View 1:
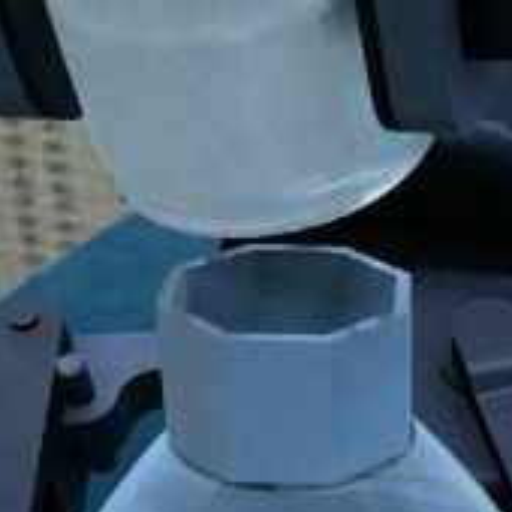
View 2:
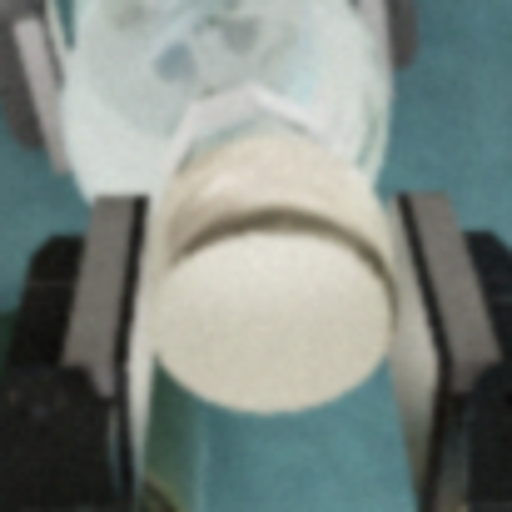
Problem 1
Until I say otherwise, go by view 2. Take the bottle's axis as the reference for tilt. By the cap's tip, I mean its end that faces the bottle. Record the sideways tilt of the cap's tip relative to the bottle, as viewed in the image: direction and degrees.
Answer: Right, 10°

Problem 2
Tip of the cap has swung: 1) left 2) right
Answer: 2

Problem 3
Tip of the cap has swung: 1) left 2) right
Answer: 2

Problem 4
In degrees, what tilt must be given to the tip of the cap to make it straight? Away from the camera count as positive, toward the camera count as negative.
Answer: +16°

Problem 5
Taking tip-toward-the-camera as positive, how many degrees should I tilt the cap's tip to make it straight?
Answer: -16 degrees
